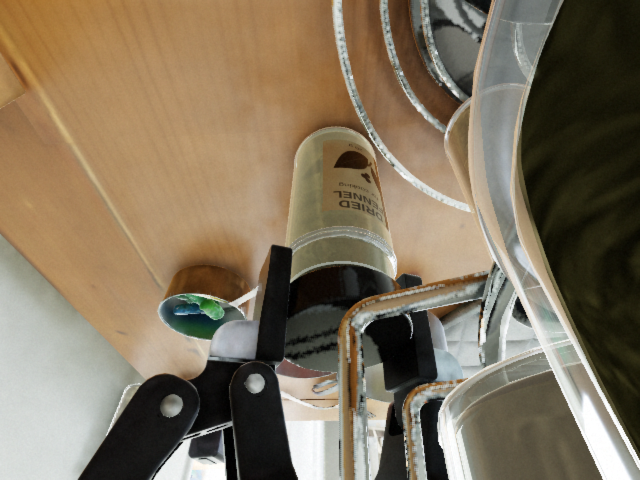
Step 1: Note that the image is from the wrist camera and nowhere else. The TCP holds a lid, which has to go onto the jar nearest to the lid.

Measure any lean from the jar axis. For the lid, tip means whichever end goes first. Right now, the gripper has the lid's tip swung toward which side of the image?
Left
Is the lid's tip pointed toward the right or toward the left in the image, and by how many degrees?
Toward the left, 4°
